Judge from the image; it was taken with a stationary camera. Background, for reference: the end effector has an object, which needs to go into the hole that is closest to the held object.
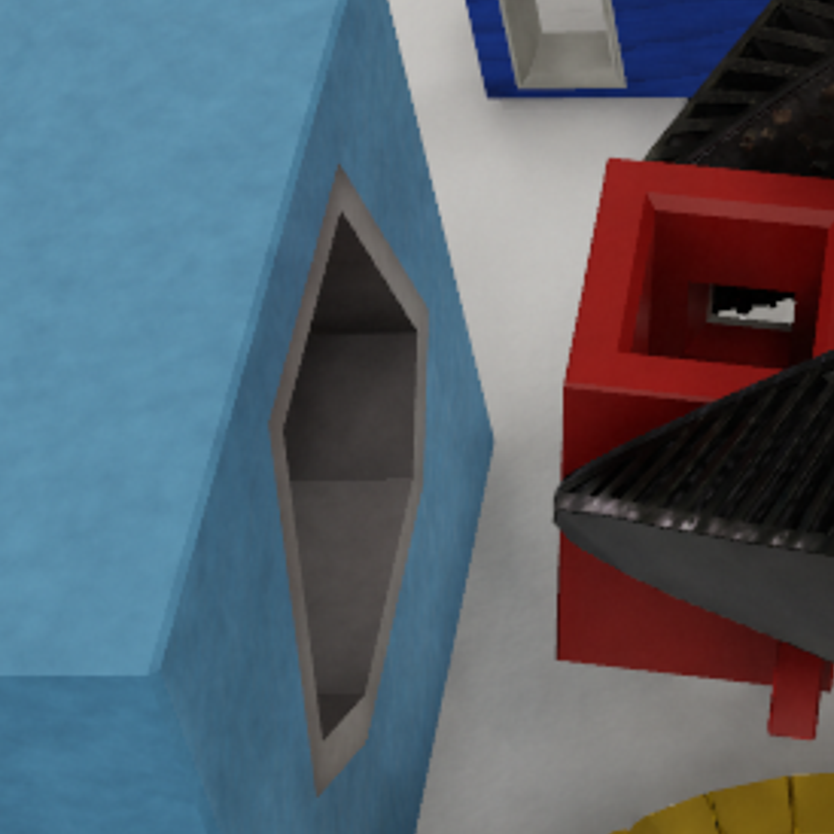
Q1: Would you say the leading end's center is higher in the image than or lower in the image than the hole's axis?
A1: higher
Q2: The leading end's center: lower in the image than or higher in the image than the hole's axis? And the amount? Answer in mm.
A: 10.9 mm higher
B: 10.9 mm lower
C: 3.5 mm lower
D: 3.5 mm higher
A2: D
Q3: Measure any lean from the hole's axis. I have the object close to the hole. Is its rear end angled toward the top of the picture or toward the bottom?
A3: Bottom
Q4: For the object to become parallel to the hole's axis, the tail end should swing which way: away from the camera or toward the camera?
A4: toward
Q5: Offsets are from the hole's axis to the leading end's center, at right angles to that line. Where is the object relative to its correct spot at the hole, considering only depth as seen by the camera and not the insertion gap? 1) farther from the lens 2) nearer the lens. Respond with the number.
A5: 2
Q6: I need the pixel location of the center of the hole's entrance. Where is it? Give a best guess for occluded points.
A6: (352, 455)
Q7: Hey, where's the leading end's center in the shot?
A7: (581, 411)
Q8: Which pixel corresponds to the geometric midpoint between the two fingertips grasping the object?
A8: (591, 422)
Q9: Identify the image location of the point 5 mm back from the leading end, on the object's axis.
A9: (638, 417)
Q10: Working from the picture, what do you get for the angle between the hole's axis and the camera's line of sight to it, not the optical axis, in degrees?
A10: 74.7°
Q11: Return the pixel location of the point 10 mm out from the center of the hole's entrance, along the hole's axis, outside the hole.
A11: (459, 453)
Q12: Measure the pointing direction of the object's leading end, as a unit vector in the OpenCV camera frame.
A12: [-0.99, -0.11, 0.13]
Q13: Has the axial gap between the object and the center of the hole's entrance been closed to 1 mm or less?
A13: no
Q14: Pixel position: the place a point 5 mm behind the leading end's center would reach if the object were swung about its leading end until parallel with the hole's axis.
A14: (638, 410)
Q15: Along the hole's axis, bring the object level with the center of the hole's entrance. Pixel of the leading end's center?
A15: (316, 417)
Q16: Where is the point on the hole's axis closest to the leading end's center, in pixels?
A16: (607, 450)
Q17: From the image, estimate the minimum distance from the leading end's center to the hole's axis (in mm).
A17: 12.3 mm
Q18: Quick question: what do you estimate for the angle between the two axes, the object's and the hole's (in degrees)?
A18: 10.2°
